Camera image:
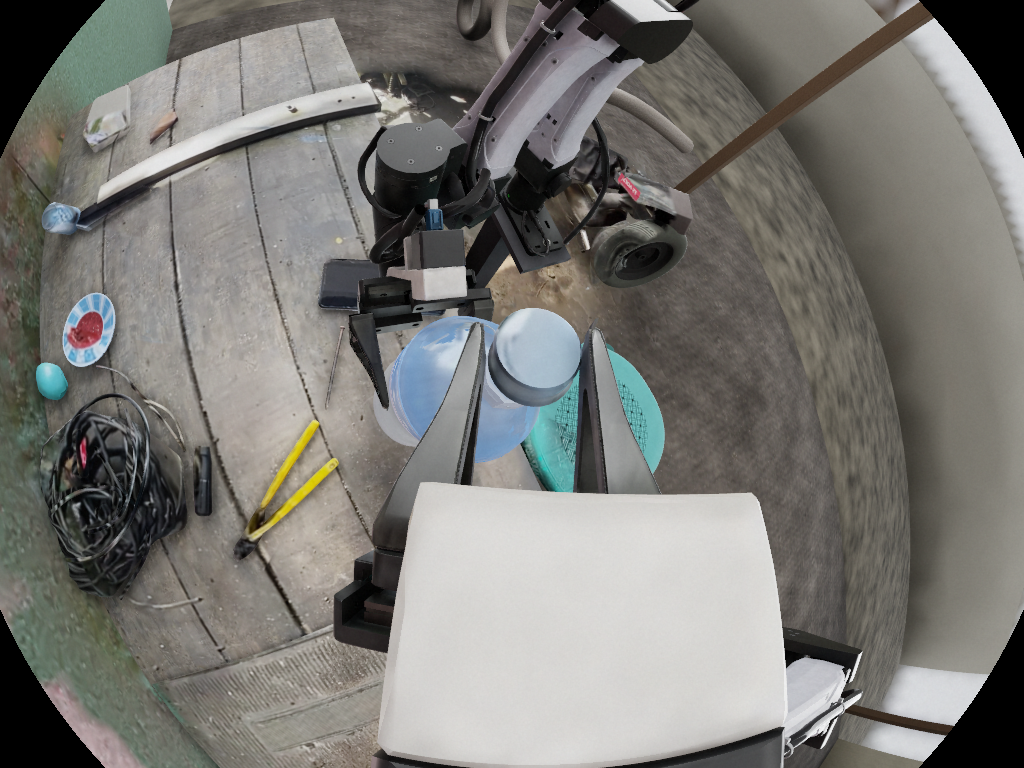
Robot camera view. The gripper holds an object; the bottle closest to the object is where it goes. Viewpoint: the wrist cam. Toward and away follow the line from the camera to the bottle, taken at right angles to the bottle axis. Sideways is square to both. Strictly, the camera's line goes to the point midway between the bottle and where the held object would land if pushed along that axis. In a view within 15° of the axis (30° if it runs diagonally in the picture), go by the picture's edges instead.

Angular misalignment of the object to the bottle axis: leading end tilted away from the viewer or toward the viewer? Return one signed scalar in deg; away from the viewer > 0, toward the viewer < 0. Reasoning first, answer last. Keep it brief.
Leading end at [531, 364]
20 mm back along its center line: [542, 346]
If it were straight, that would be at [554, 351]
The difference has a component of 7.5 px toward the viewer
At about 2.55 px/mm, that's 7.5 / 2.55 = 2.9 mm
Its tail end leans asin(2.9 / 20) = 8° that way, so its leading end points away from the viewer
Final answer: 8
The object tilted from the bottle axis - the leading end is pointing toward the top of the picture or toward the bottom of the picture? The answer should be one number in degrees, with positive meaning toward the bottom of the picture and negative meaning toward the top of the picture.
10
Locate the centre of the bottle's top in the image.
[517, 372]
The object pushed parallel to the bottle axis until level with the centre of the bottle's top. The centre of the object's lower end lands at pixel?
[518, 371]
